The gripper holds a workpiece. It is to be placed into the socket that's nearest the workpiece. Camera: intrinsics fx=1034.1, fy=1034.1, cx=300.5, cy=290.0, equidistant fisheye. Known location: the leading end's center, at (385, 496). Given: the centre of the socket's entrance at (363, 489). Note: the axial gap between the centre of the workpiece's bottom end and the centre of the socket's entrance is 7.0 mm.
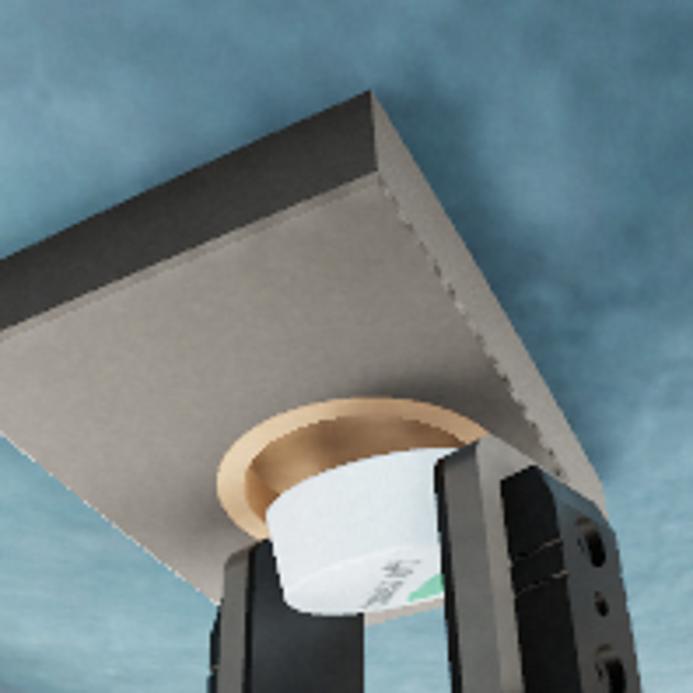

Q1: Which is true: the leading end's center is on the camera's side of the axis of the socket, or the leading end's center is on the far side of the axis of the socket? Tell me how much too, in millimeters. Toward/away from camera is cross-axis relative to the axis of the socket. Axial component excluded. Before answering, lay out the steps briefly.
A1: Leading end at (385, 496), socket at (363, 489)
Gap along the axis ≈ 7.0 mm
Pushed straight in, it lands at (383, 455)
Its miss has a component of 32.7 px towards the camera
Scale that way ≈ 3.92 px/mm
Offset = 32.7 / 3.92 = 8.3 mm
Answer: 8.3 mm to the camera's side
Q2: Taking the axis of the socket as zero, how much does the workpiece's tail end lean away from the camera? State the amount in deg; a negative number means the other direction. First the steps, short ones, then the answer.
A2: If it were straight, the workpiece would be seen about 57° from end-on
It's seen about 72° from end-on
Its tail end leans 72 - 57 = 15° away from the camera, so its leading end points towards the camera
Answer: 15
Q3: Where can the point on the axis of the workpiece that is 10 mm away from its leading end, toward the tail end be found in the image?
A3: (400, 565)
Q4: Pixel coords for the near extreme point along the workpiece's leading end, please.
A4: (390, 453)
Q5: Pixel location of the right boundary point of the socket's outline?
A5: (484, 482)
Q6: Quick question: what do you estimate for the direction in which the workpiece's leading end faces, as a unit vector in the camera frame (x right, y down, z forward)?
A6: [-0.17, -0.85, 0.50]
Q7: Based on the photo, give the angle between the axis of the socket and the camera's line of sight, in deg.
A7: 56
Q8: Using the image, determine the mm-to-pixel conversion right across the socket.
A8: 6.8
